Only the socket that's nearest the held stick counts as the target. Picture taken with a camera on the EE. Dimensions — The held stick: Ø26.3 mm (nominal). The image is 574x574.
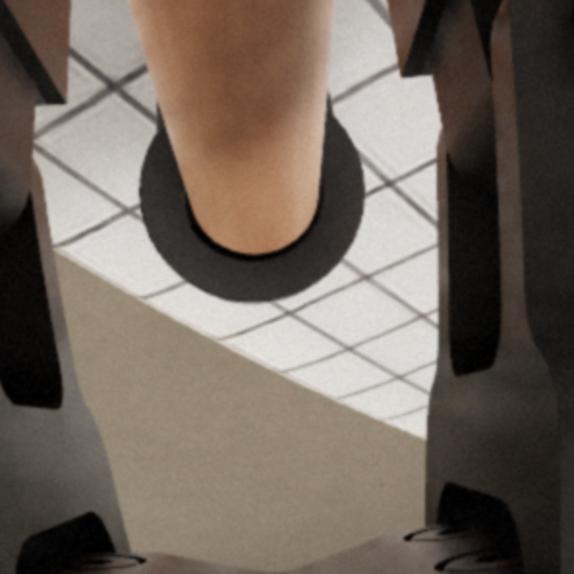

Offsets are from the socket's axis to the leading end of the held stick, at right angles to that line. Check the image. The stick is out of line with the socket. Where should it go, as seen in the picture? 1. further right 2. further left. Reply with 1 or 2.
2
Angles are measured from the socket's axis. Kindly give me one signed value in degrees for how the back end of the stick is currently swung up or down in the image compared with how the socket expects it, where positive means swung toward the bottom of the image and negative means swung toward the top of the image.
-11.0°
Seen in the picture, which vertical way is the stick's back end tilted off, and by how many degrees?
Up, 11.0°
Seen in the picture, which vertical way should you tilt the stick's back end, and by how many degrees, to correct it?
Down, 11.0°
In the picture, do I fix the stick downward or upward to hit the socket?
Fix it upward in the picture.
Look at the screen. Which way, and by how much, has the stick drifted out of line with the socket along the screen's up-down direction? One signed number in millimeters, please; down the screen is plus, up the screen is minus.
+2.1 mm
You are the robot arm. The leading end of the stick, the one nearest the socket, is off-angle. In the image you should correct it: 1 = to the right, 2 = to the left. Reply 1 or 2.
2
